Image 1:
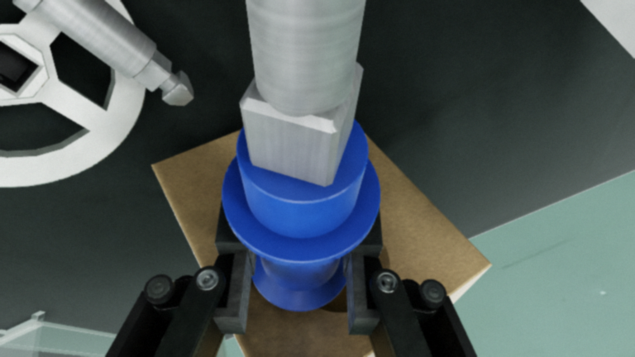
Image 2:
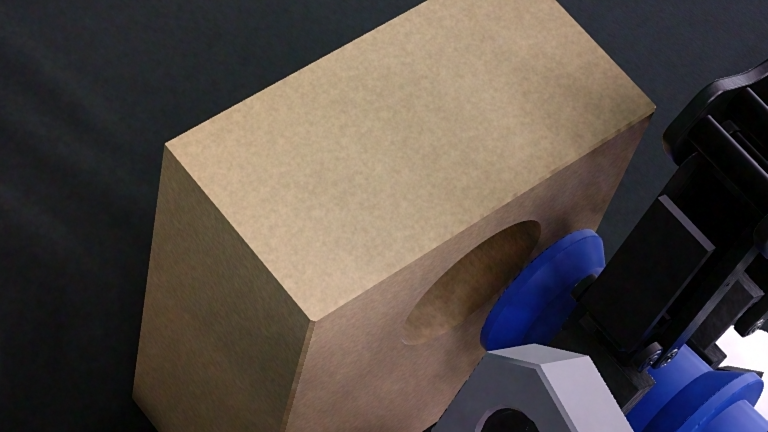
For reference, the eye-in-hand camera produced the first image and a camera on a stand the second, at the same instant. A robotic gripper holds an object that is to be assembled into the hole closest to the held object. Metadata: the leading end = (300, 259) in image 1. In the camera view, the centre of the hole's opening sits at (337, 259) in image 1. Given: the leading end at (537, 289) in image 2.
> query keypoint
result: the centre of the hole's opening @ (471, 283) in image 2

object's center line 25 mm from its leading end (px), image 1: (301, 226)
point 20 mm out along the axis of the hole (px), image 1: (343, 230)
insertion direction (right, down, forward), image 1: [-0.05, 0.61, 0.79]
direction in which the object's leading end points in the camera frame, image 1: [-0.05, 0.53, 0.85]
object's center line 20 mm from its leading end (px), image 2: (608, 356)
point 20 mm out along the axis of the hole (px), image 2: (537, 358)
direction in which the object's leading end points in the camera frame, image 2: [-0.67, -0.65, 0.37]
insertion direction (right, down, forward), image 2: [-0.62, -0.71, 0.33]
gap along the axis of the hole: 7.1 mm
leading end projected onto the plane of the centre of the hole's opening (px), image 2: (514, 263)
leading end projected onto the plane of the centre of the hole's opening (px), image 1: (300, 268)
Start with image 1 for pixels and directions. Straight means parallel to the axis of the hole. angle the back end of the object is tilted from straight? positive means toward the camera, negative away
+5°
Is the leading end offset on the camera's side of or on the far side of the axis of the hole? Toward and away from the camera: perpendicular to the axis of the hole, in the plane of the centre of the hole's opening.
camera's side
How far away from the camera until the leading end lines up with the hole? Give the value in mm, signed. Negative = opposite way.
4.9
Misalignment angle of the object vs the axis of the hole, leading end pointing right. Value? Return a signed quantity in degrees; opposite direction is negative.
0
